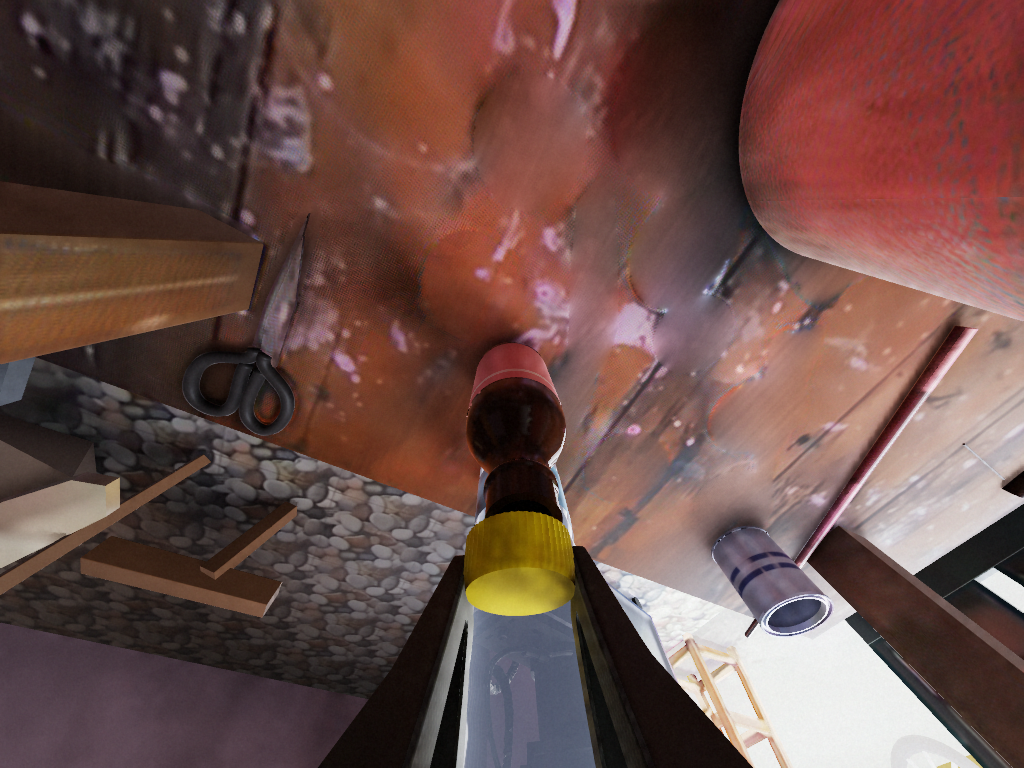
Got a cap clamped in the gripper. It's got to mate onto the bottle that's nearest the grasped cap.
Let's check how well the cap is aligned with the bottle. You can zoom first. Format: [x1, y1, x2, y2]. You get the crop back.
[450, 450, 600, 600]
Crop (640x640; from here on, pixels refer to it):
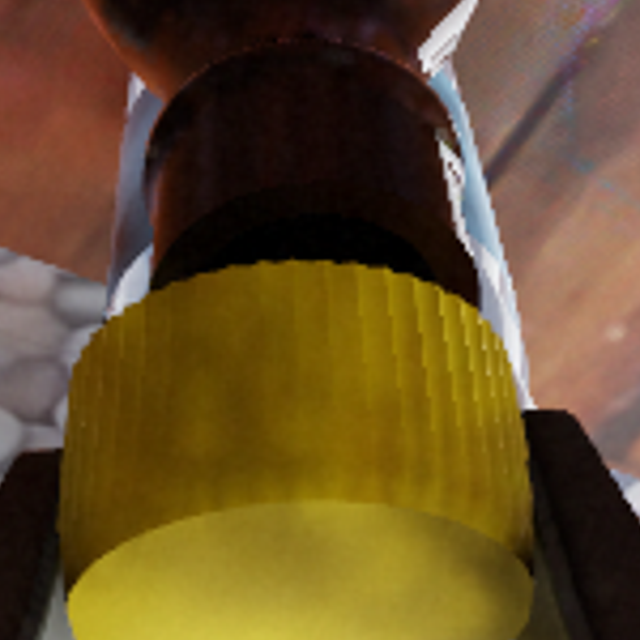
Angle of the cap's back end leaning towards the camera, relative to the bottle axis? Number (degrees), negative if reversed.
-10.7
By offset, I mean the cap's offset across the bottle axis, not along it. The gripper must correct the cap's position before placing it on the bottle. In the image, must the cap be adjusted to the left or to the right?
To the right
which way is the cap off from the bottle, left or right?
left
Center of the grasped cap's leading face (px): (291, 389)
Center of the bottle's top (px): (314, 310)
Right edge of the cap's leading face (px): (511, 377)
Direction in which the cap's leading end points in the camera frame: [-0.03, -0.56, 0.83]
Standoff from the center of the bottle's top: 6.2 mm
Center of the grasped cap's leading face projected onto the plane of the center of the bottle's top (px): (287, 318)
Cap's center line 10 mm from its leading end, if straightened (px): (299, 527)
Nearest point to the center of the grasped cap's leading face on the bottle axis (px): (320, 382)
